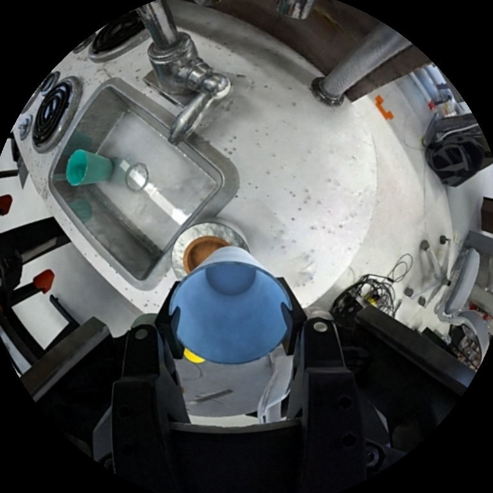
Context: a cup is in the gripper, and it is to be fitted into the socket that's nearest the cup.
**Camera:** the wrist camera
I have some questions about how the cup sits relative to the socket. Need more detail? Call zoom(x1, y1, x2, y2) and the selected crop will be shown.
zoom(140, 190, 360, 410)
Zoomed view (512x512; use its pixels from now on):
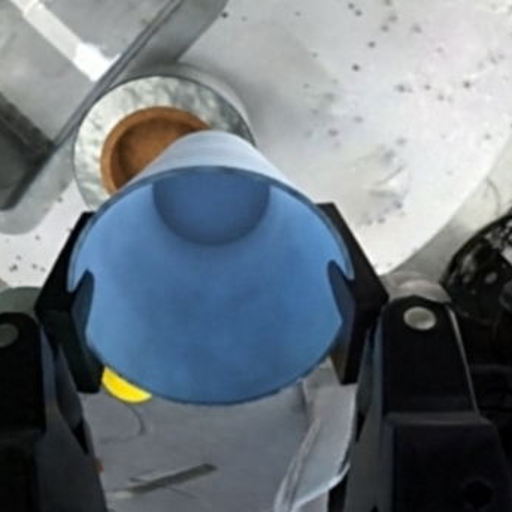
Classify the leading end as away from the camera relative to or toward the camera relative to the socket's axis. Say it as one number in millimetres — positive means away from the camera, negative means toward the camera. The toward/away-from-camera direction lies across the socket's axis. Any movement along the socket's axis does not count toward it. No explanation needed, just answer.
-6.8
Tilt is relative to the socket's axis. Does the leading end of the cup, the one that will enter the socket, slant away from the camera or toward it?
away
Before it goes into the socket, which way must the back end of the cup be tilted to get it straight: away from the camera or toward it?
The back end must be tilted 8° away from the camera.
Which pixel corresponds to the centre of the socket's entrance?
(162, 169)
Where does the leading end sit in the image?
(211, 190)
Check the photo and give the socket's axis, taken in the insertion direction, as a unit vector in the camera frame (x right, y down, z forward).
[-0.07, -0.29, 0.96]
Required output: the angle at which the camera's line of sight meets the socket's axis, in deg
23°
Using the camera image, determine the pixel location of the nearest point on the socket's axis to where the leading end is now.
(153, 199)
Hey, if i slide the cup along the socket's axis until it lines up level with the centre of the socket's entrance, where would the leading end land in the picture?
(211, 161)
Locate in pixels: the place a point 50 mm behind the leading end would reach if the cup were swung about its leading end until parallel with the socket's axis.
(209, 290)
